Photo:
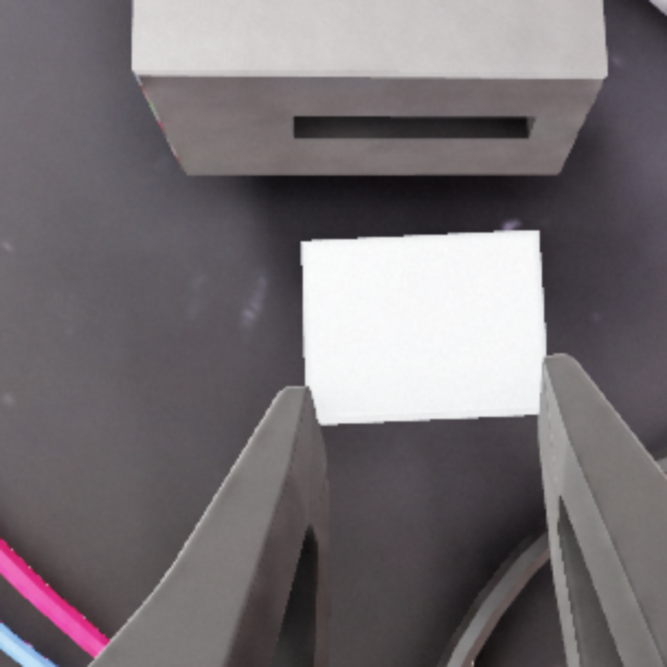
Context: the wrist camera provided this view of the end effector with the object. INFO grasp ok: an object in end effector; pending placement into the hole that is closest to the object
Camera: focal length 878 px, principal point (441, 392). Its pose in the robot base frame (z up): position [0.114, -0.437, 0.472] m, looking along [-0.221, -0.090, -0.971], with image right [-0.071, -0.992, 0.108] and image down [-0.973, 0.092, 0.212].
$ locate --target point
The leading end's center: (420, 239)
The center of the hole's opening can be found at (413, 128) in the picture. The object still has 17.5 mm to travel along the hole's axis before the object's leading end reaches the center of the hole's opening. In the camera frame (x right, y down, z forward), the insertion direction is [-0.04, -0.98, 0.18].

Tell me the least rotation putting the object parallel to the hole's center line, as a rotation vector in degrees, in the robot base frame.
[0, 2, -1]

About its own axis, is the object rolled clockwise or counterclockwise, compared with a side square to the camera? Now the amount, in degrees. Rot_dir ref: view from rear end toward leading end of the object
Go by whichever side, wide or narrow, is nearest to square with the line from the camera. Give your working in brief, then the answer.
Across its leading end, its midline runs from (303, 244) to (537, 233)
Square to the camera, that would run from (303, 244) to (537, 234)
So it's rolled about 1° counterclockwise
So: 1° counterclockwise

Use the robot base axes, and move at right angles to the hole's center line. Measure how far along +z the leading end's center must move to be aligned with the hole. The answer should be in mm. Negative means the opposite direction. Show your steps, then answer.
Move right ≈ -0.4 mm, along [-0.04, -1.00, 0.08]
Move farther from the camera ≈ 6.8 mm, along [-0.39, -0.06, -0.92]
z: -0.4 × 0.08 + 6.8 × -0.92 = -6.3 mm
So: -6.3

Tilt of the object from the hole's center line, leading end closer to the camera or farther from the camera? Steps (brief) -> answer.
If it were straight, the object would be seen about 70° from end-on
It's seen about 72° from end-on
Its rear end leans 72 - 70 = 2° farther from the camera, so its leading end points closer to the camera
So: closer

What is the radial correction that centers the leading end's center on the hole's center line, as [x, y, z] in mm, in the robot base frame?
[-2.6, 0.0, -6.2]

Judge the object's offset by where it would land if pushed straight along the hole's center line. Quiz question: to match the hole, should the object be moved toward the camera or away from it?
Away from it

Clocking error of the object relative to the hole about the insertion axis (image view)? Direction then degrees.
CCW 5 deg

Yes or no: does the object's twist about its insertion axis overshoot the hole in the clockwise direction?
No

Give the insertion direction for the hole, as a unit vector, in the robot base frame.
[0.92, -0.07, -0.39]

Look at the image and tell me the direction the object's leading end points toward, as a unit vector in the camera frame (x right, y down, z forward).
[-0.05, -0.99, 0.14]

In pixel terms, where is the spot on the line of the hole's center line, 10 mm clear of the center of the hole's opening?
(415, 201)

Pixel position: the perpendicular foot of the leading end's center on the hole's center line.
(417, 258)

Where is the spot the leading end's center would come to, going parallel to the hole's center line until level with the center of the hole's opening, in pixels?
(416, 101)
